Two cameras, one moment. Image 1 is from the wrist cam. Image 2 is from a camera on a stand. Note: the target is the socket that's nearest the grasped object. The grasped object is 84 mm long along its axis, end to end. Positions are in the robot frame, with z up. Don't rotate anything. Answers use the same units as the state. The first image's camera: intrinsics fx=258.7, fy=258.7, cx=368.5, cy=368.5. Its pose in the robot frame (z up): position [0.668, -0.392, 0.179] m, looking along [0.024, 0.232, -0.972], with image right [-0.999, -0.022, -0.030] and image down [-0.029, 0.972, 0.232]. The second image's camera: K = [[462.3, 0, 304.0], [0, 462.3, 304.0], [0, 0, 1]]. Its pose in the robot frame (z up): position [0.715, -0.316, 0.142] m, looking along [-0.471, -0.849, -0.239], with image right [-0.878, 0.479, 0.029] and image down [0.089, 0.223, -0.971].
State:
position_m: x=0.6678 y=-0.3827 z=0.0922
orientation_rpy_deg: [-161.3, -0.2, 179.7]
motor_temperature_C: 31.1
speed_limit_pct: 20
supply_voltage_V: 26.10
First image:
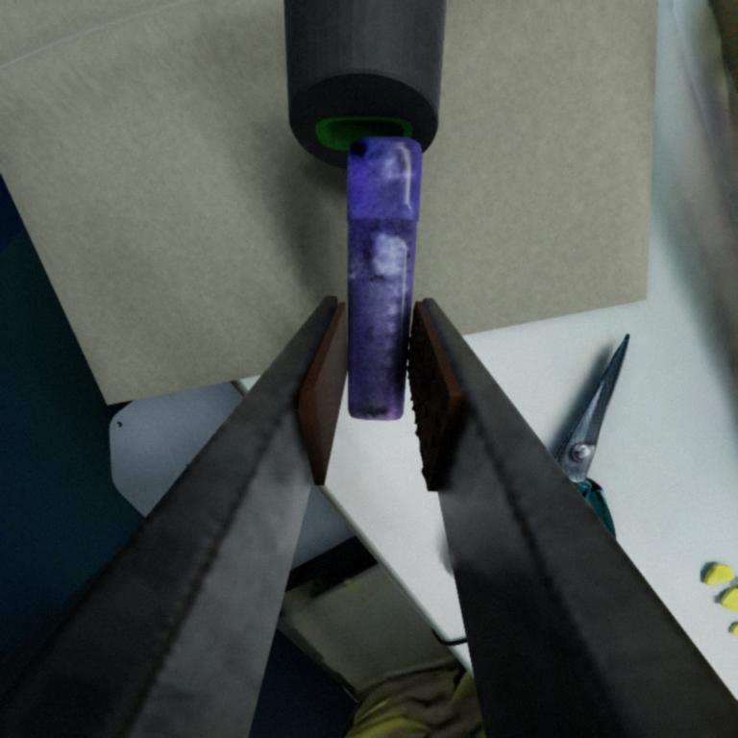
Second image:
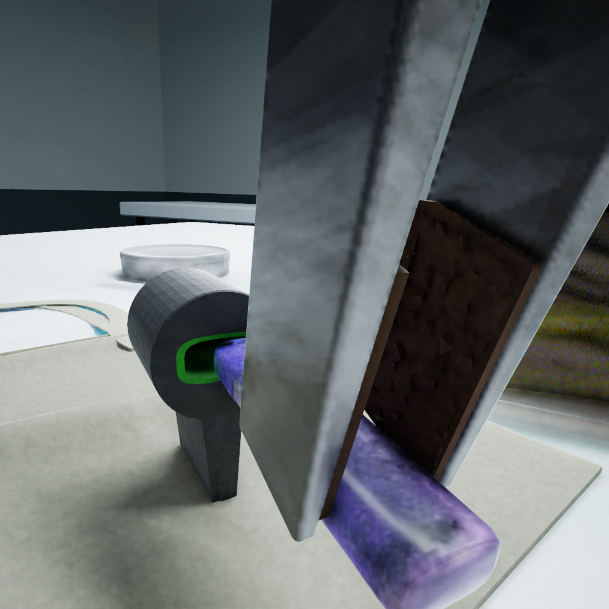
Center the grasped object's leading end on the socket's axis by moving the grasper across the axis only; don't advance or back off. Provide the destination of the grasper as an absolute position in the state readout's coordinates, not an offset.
x=0.6738 y=-0.3827 z=0.0905

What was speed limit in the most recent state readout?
20%

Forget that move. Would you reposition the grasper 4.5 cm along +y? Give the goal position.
x=0.6678 y=-0.3377 z=0.0922
